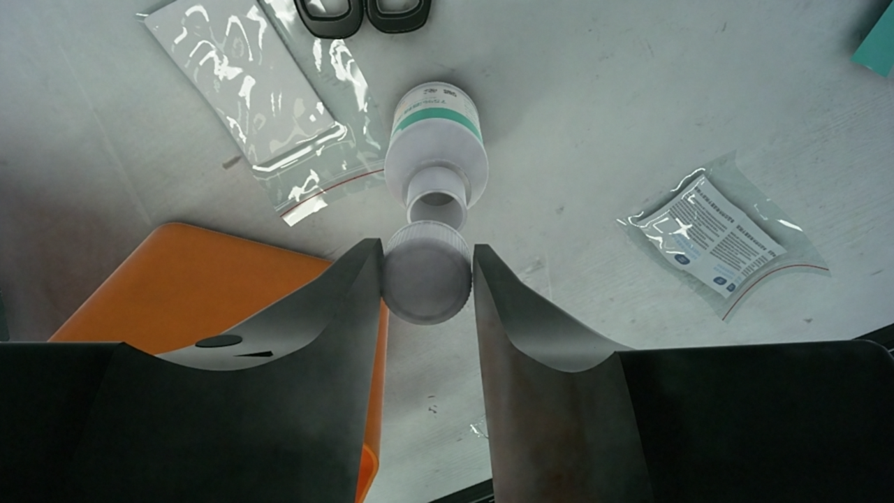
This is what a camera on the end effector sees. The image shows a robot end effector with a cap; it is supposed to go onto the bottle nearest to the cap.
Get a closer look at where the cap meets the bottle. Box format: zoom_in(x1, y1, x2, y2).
zoom_in(280, 160, 500, 380)
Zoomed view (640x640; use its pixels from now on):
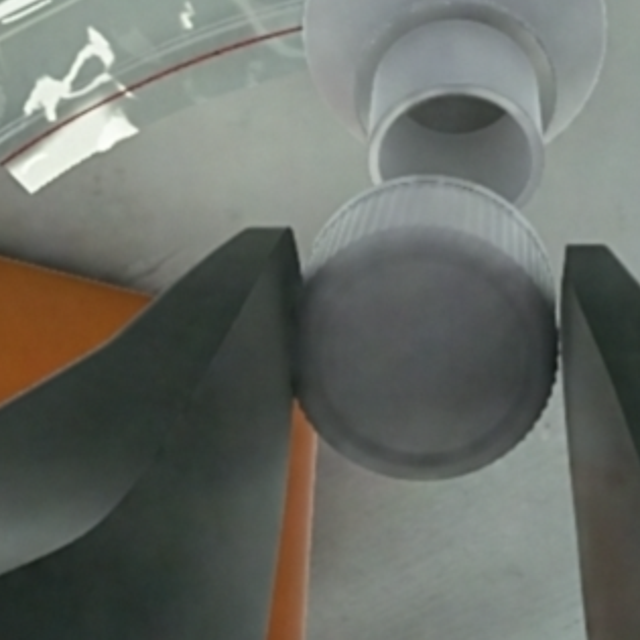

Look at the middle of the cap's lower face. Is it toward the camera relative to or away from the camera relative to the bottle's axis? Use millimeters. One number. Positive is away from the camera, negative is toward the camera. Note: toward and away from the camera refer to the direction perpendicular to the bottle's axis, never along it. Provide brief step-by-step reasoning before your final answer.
Leading end at (429, 297), bottle at (455, 162)
Gap along the axis ≈ 30.4 mm
Pushed straight on, it lands at (432, 159)
Its miss has a component of 2.0 px toward the camera
Scale that way ≈ 6.74 px/mm
Offset = 2.0 / 6.74 = 0.3 mm
=> -0.3

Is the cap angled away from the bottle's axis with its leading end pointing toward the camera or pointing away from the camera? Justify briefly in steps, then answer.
If it were straight, the cap would be seen about 35° from end-on
It's seen about 18° from end-on
Its rear end leans 35 - 18 = 17° toward the camera, so its leading end points away from the camera
=> Away

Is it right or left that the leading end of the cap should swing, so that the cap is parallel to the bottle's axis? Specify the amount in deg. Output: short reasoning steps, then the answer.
Leading end at (429, 297)
20 mm back along its center line: (421, 359)
If it were straight, that would be at (426, 412)
The difference has a component of 5.0 px left
At about 10.06 px/mm, that's 5.0 / 10.06 = 0.5 mm
Its rear end leans asin(0.5 / 20) = 1° that way, so its leading end points right
=> 1 degree left

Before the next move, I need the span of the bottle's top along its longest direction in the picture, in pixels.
178

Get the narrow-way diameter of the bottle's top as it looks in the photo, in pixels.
152

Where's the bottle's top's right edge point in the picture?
(545, 163)

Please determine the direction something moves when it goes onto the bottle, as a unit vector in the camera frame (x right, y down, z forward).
[-0.02, -0.56, 0.83]

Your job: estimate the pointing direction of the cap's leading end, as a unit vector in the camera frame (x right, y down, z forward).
[0.00, -0.29, 0.96]

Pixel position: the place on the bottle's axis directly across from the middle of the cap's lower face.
(456, 299)

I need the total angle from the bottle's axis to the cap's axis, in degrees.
17
